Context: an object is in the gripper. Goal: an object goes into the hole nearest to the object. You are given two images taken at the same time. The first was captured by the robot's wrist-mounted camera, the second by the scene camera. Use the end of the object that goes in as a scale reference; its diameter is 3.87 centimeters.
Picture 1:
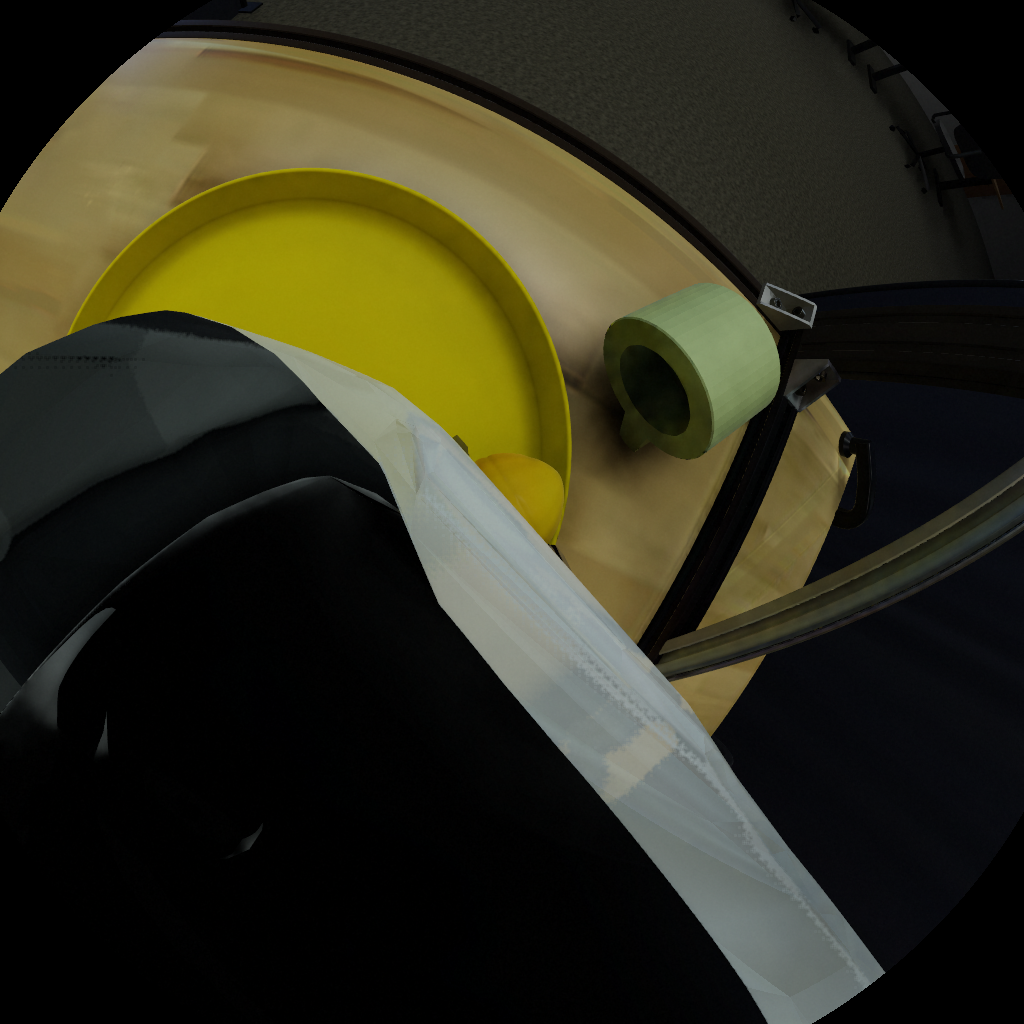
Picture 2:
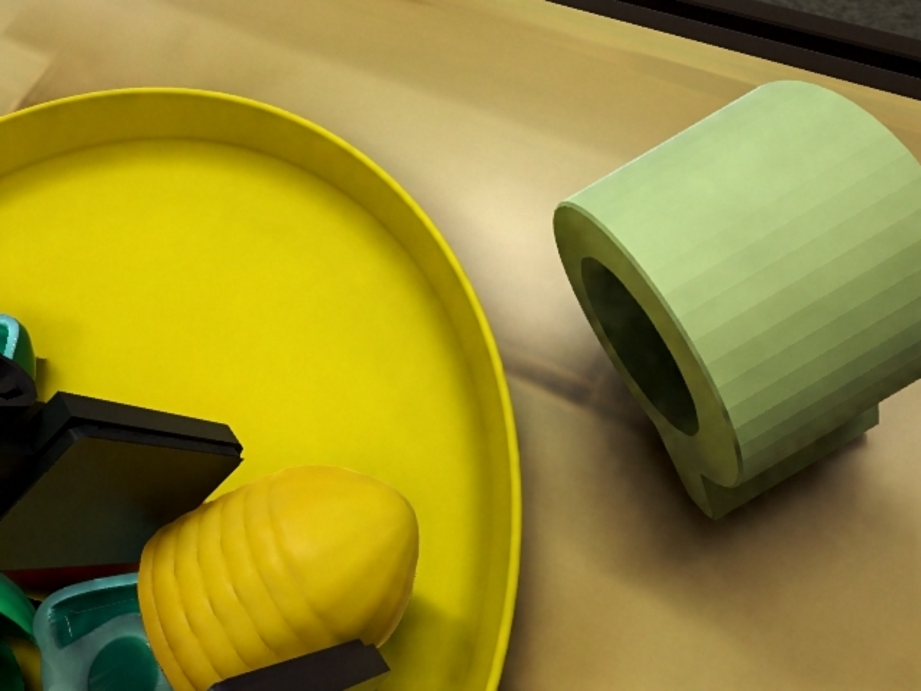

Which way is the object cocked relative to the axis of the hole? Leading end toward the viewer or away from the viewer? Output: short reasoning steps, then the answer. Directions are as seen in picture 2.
Leading end at (409, 506)
30 mm back along its center line: (271, 593)
If it were straight, that would be at (264, 591)
The difference has a component of 4.7 px away from the viewer
At about 2.21 px/mm, that's 4.7 / 2.21 = 2.1 mm
Its rear end leans asin(2.1 / 30) = 4° that way, so its leading end points toward the viewer
=> Toward
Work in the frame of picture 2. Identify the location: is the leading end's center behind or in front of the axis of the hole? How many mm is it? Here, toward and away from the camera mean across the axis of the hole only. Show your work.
Picture 2: leading end at (409, 506), hole at (635, 346)
Picture 1: leading end at (558, 475), hole at (653, 391)
Let g be the gap along the axis, d the offset away from picture 2's camera, and s the offset downward in picture 2
s ≈ 4.4 mm
In picture 2 it looks 48.5 mm out along the axis: 0.98 g + 0.22 d = 48.5
In picture 1 it looks 7.5 mm across the axis (down is positive): -0.52 d + 0.86 s = 7.5
Solving: g = 51.1 mm, d = -7.1 mm
=> 7.1 mm in front
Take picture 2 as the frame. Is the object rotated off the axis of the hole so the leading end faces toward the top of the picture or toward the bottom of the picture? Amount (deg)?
2° up
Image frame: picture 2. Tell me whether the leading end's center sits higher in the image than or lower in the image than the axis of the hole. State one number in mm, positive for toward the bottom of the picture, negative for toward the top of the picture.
4.4
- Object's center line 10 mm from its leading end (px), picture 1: (533, 490)
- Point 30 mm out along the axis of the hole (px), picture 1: (593, 428)
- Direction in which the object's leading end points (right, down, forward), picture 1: [0.85, -0.53, 0.03]
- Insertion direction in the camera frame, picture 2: [0.86, -0.50, 0.01]
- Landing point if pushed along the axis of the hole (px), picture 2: (656, 362)
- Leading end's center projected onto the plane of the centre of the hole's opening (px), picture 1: (667, 405)
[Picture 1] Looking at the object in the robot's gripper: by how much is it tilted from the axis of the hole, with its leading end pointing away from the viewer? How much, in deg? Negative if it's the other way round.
-4
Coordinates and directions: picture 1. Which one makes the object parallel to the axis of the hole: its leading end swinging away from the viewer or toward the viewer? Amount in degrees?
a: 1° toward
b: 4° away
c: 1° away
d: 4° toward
b
